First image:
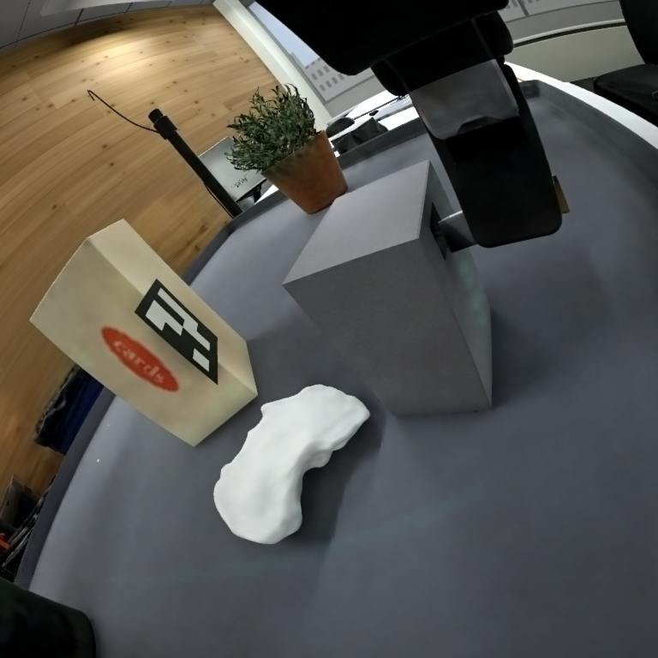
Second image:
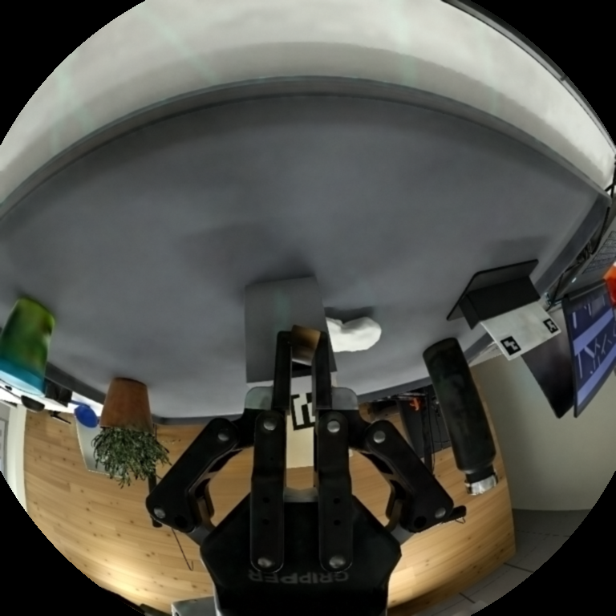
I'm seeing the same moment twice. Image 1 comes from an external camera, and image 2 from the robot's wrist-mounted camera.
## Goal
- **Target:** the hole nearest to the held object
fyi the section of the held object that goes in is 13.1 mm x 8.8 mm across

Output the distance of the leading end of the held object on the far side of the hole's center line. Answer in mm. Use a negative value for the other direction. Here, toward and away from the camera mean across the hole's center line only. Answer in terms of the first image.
0.6
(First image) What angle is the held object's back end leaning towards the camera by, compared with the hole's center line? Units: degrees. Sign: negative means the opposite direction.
5
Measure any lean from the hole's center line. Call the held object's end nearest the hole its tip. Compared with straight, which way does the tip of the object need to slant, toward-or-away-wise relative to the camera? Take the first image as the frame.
Toward the camera
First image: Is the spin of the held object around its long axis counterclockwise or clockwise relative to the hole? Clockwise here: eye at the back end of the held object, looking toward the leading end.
Clockwise
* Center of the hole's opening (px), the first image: (438, 230)
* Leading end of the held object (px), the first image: (450, 233)
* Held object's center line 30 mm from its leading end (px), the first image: (554, 194)
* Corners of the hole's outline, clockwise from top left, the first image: (432, 200), (446, 232), (445, 262), (429, 227)
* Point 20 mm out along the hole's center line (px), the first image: (509, 209)
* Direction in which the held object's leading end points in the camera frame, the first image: [-0.70, 0.22, 0.68]
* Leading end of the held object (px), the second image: (302, 356)
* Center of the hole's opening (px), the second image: (302, 360)
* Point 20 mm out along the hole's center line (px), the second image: (301, 346)
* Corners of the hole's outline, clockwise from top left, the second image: (288, 353), (313, 350), (317, 367), (290, 371)
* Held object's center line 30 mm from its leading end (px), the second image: (304, 338)
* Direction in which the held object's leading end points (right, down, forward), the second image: [-0.06, 0.46, 0.89]
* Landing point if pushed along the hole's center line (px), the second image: (302, 357)
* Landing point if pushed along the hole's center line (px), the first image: (441, 236)
